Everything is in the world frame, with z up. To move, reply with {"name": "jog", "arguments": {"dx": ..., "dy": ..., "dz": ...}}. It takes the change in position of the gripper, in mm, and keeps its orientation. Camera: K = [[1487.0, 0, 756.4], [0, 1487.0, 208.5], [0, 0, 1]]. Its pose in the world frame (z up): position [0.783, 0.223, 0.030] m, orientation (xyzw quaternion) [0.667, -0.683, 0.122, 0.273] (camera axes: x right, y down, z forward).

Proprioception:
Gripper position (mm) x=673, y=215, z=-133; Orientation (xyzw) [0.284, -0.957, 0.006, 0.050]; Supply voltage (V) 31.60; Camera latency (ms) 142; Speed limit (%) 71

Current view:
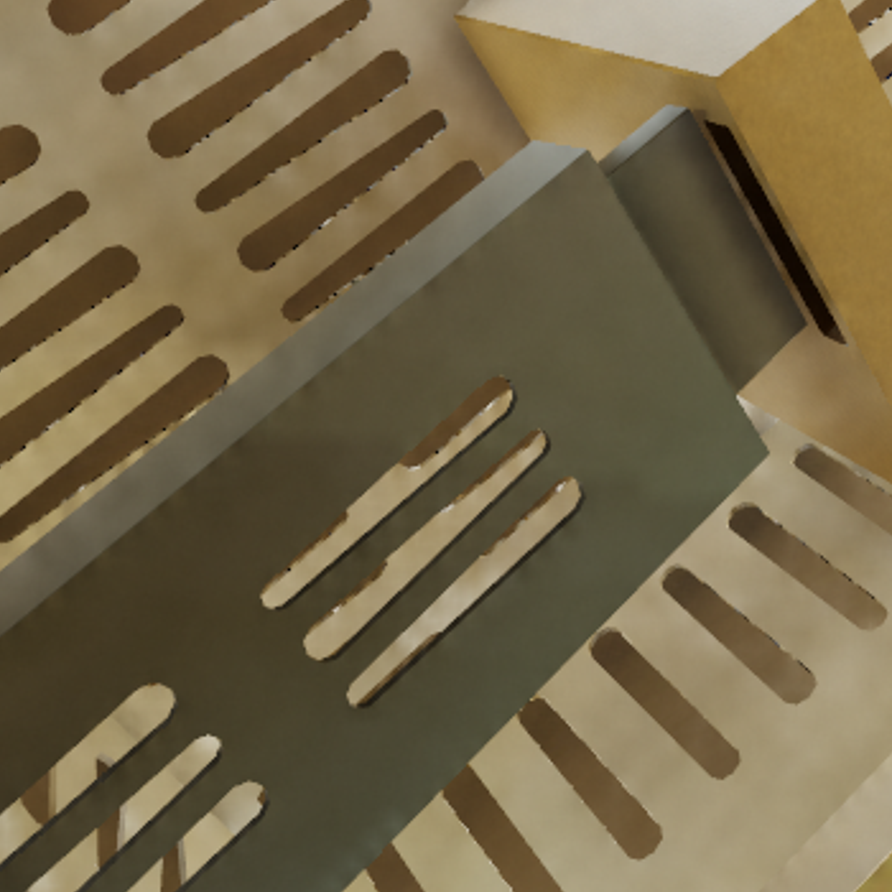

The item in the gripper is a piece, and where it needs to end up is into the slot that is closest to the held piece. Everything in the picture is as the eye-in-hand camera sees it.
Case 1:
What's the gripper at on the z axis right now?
-133 mm
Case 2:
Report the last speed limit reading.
71%
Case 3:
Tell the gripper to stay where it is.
{"name": "jog", "arguments": {"dx": 0, "dy": 0, "dz": 0}}
